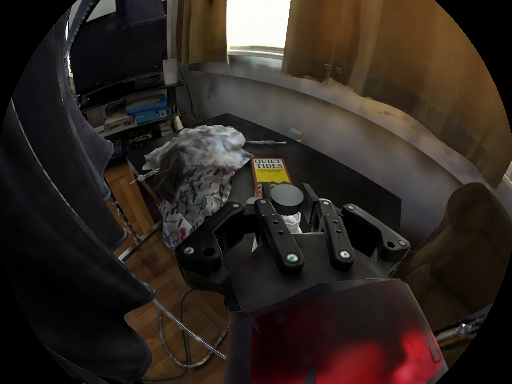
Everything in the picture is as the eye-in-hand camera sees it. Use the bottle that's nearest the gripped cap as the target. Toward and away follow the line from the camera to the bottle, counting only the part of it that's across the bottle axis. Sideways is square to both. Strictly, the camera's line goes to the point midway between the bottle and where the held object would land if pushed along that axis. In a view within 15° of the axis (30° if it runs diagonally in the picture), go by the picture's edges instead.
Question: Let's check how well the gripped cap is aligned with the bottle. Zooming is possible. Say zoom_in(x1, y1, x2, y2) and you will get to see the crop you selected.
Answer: zoom_in(230, 160, 330, 260)
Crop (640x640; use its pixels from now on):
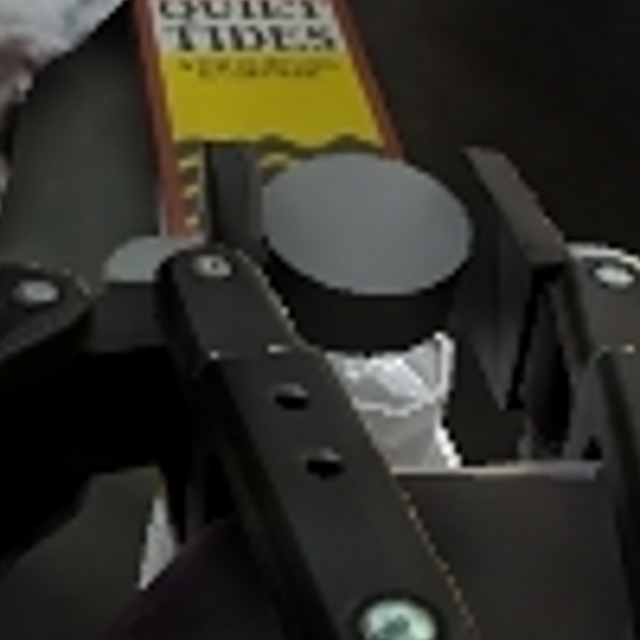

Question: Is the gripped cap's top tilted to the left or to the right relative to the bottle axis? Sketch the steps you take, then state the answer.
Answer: Bottom at [354, 282]
10 mm back along its center line: [363, 230]
If it were straight, that would be at [368, 234]
The difference has a component of 6.1 px to the left
At about 7.17 px/mm, that's 6.1 / 7.17 = 0.9 mm
Its top leans asin(0.9 / 10) = 5° that way, so its bottom points to the right
Answer: left
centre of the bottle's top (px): [379, 352]
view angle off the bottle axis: 41°
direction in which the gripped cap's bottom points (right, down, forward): [-0.03, 0.77, 0.64]
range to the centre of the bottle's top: 17.9 cm
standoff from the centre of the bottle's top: 13.9 mm
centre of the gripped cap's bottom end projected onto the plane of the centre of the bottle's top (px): [334, 342]
